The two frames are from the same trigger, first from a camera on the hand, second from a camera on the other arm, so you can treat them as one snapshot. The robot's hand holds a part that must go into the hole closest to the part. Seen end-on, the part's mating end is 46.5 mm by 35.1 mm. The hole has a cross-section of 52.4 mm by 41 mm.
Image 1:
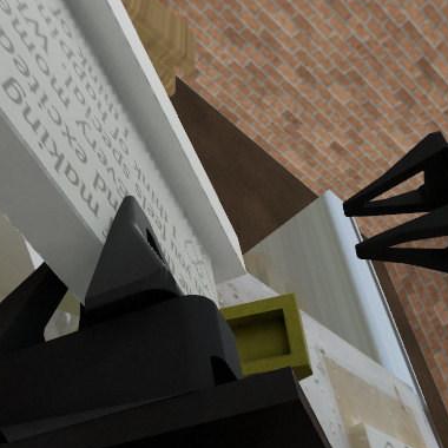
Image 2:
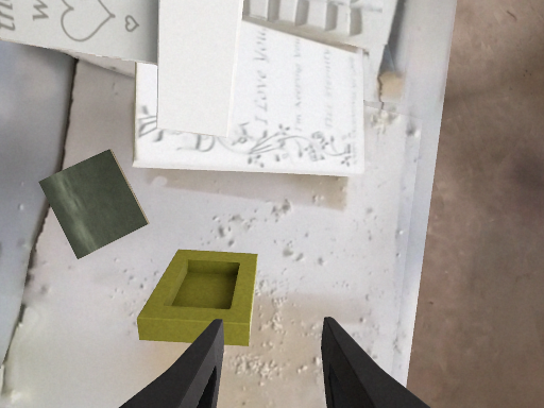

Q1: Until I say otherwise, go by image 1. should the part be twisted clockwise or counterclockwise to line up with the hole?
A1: clockwise
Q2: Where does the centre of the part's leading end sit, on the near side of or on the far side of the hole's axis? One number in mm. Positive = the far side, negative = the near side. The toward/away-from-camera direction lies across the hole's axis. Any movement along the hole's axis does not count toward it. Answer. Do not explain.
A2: -1.7
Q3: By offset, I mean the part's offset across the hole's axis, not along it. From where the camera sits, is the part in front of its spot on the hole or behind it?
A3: in front
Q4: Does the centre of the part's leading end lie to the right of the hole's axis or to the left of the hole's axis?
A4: left
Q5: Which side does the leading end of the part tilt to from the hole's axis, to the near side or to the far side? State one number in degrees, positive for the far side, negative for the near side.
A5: -5
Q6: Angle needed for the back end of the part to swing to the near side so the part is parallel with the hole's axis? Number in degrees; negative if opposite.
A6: 5
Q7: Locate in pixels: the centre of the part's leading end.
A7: [208, 267]
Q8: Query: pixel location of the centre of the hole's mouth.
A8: [253, 336]
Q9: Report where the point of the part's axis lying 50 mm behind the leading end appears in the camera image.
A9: [178, 215]
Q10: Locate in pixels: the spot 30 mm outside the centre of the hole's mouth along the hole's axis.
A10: [243, 318]
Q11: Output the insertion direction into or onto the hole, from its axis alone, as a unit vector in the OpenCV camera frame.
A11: [0.42, 0.61, 0.67]
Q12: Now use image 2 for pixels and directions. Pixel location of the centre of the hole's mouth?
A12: [205, 281]
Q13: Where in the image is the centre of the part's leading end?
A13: [198, 128]
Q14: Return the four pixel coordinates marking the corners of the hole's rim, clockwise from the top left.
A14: [186, 259], [240, 262], [230, 309], [162, 305]
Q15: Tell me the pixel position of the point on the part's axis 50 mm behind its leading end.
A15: [204, 29]
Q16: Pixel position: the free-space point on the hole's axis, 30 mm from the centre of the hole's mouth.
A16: [204, 242]
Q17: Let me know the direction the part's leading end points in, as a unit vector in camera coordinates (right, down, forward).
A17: [-0.15, 0.93, 0.34]
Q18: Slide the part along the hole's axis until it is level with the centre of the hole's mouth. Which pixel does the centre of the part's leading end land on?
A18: [202, 279]
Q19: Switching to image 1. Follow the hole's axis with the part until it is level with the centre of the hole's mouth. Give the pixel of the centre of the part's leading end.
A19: [251, 340]
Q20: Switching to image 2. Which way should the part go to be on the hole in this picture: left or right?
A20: right
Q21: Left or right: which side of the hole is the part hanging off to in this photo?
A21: left
